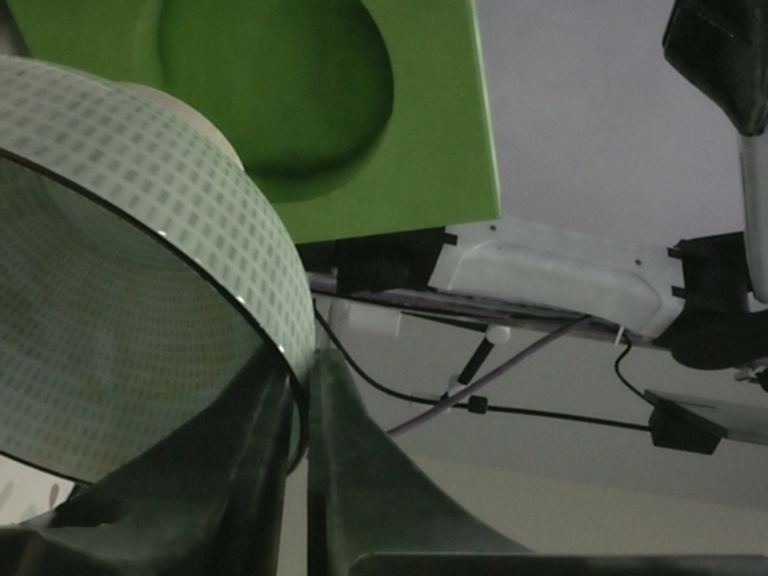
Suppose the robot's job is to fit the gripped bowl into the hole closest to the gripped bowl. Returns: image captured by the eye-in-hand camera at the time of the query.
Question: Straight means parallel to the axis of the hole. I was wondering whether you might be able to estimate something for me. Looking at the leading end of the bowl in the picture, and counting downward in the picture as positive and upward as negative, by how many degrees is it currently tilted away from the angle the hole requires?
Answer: -13°

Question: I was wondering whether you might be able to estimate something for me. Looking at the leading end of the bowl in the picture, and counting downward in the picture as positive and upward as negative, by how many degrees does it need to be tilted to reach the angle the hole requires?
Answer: +13°

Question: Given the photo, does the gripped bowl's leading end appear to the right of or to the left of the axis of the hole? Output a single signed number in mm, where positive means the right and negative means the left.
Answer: -11.0

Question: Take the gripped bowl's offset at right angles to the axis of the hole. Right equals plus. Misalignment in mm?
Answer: -11.0 mm

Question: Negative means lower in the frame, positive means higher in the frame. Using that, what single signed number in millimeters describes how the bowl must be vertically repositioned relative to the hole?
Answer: -1.6 mm

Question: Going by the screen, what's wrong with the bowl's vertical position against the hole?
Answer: It's high

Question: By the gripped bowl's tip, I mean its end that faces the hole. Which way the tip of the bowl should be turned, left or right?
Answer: It should be turned to the left.

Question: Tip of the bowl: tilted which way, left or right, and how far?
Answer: 7° to the right
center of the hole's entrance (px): [262, 86]
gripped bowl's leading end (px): [155, 166]
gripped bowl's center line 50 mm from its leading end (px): [48, 324]
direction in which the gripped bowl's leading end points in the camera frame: [0.23, -0.73, 0.64]
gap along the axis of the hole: 60.2 mm
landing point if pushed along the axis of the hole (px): [227, 80]
